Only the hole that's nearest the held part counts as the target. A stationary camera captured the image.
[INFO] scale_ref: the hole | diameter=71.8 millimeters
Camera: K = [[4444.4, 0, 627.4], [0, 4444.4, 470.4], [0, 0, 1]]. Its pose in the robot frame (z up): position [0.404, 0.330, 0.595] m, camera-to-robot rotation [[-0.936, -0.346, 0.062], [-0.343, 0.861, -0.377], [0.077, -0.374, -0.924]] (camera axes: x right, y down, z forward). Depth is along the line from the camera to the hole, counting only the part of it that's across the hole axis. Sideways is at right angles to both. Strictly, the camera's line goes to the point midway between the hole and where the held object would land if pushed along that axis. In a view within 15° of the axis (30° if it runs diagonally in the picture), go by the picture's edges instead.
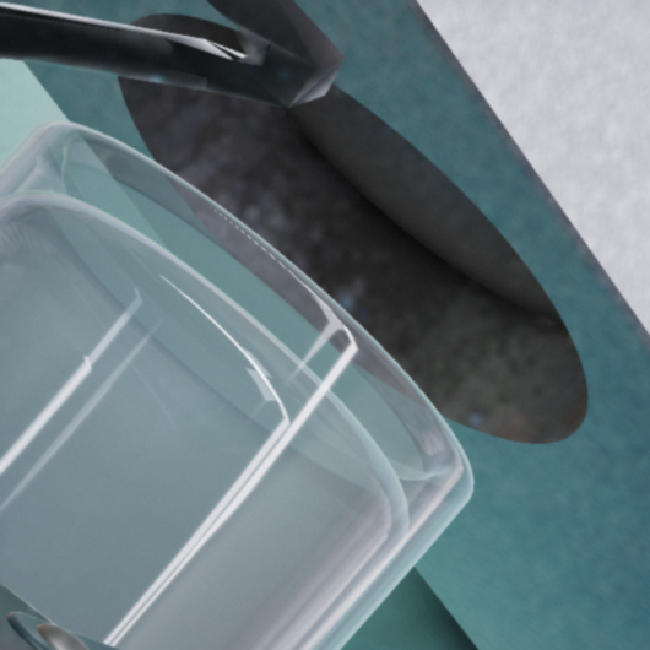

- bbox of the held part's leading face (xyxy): [38, 114, 479, 495]

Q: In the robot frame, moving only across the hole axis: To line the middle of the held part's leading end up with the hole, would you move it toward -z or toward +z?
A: +z
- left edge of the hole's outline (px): [121, 32]
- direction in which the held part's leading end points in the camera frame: [0.62, -0.75, 0.22]

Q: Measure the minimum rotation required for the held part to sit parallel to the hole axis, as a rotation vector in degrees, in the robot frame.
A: [7, -2, 1]
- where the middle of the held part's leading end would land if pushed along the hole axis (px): [291, 270]

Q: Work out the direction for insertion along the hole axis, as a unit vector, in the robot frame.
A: [-0.29, -0.96, 0.00]
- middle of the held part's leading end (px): [257, 308]

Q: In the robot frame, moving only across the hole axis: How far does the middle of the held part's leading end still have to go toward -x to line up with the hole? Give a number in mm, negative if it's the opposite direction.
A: +8.2

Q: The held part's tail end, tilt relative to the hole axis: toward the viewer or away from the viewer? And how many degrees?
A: 7° away

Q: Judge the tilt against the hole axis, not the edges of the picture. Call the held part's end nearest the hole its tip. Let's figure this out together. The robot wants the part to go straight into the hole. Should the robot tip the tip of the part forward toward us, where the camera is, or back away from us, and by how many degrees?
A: Back away from us, 7 degrees.
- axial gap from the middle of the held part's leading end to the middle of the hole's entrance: 6.6 mm
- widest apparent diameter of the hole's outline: 604 px
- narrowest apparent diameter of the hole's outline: 206 px
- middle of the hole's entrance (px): [348, 234]

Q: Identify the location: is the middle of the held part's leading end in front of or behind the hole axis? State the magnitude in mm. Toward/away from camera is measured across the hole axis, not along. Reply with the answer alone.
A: 23.7 mm behind

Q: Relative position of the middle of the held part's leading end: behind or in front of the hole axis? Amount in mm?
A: 23.7 mm behind
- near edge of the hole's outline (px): [422, 153]
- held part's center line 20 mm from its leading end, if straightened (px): [154, 424]
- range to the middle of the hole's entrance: 53.3 cm
